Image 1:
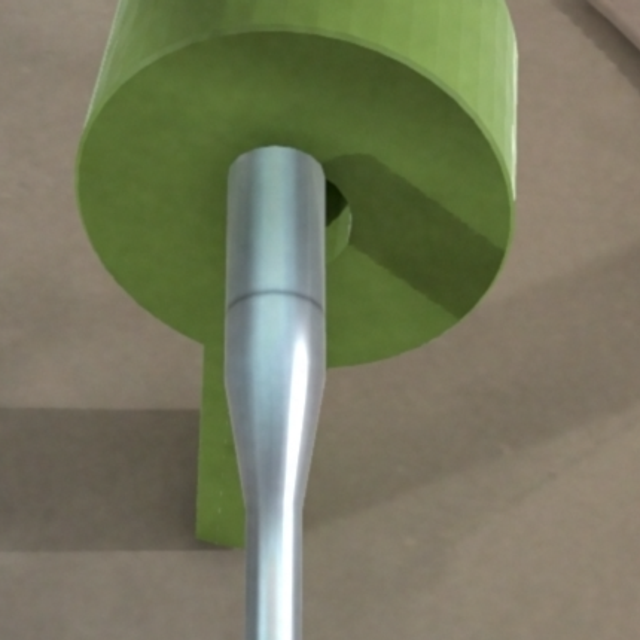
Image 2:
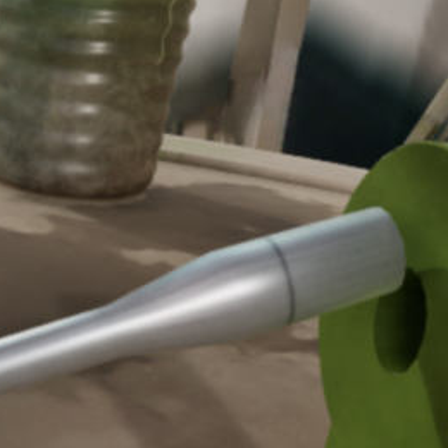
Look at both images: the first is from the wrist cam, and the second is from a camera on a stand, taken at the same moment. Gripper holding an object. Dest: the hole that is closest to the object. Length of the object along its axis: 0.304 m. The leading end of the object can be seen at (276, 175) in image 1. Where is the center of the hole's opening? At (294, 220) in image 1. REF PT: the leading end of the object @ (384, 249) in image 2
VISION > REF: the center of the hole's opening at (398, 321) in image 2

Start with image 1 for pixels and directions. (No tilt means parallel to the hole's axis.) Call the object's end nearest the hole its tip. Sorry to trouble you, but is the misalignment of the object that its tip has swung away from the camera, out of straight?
No
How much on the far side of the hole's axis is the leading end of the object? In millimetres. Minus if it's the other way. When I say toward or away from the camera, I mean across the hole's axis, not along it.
-11.9
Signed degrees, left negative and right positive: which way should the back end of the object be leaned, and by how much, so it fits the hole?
-7.2°
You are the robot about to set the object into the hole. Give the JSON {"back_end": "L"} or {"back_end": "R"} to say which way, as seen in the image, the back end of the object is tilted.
{"back_end": "R"}
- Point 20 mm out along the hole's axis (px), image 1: (279, 319)
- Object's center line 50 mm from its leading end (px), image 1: (272, 528)
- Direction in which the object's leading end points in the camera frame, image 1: [0.00, -0.97, 0.24]
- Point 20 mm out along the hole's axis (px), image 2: (295, 315)
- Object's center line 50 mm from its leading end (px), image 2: (102, 342)
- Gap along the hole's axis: 5.0 mm
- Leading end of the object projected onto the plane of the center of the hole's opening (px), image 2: (409, 251)
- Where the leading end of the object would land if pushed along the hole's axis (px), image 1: (280, 151)
